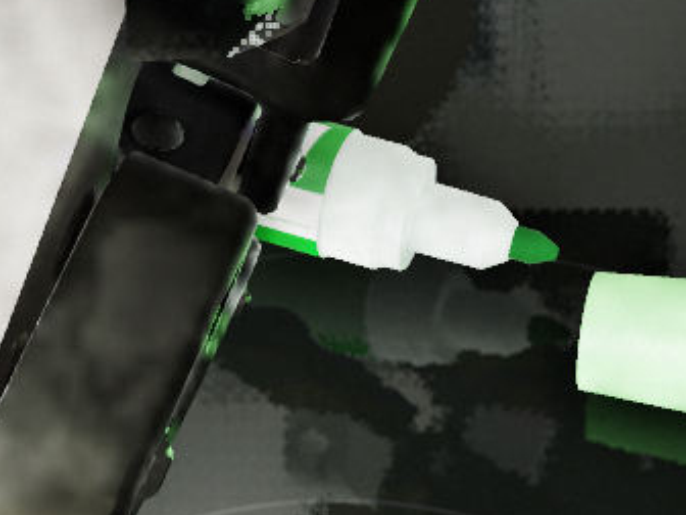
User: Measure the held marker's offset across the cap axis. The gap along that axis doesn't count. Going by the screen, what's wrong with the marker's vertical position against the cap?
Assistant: It's high
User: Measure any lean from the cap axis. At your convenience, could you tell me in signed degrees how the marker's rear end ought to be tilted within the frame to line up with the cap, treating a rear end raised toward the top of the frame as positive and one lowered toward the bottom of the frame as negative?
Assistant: -8°
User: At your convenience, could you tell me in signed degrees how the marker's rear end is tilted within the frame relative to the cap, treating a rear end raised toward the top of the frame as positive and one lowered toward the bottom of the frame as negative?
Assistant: +8°
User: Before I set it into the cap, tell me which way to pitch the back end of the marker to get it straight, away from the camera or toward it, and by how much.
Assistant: Away from the camera by 6°
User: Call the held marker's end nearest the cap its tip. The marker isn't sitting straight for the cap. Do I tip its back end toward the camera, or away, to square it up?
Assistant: Away
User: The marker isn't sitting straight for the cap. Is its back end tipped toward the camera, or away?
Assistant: Toward
